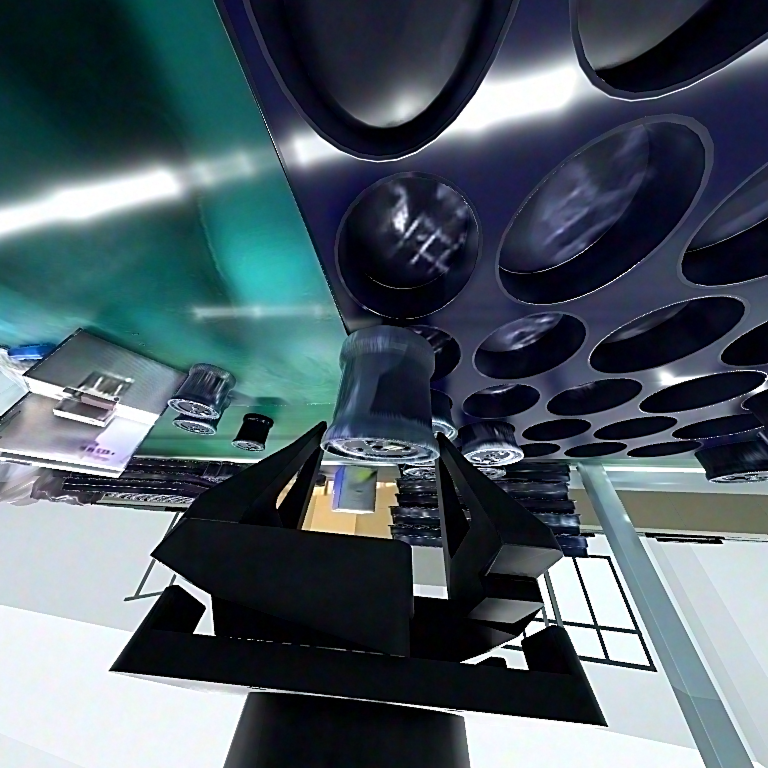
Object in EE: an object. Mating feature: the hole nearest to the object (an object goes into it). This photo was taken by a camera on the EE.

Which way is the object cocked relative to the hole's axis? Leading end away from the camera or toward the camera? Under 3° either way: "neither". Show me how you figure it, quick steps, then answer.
Leading end at (387, 356)
50 mm back along its center line: (382, 419)
If it were straight, that would be at (383, 415)
The difference has a component of 3.9 px away from the camera
At about 0.69 px/mm, that's 3.9 / 0.69 = 5.7 mm
Its back end leans asin(5.7 / 50) = 7° that way, so its leading end points toward the camera
Answer: Toward

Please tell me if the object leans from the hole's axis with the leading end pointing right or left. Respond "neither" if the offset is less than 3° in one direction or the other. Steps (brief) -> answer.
Leading end at (387, 356)
50 mm back along its center line: (382, 419)
If it were straight, that would be at (383, 415)
The difference has a component of 1.8 px left
At about 1.54 px/mm, that's 1.8 / 1.54 = 1.2 mm
Its back end leans asin(1.2 / 50) = 1° that way, so its leading end points right
Answer: neither

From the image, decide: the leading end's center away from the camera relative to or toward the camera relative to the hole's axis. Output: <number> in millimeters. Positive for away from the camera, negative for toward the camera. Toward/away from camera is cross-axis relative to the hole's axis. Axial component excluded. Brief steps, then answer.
Leading end at (387, 356), hole at (414, 359)
Gap along the axis ≈ 8.3 mm
Pushed straight in, it lands at (387, 348)
Its miss has a component of 10.6 px toward the camera
Scale that way ≈ 0.84 px/mm
Offset = 10.6 / 0.84 = 12.6 mm
Answer: -12.6
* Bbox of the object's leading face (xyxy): [341, 324, 434, 379]
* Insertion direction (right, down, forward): [0.06, -0.82, 0.57]
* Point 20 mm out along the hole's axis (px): (414, 379)
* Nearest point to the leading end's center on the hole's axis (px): (414, 367)
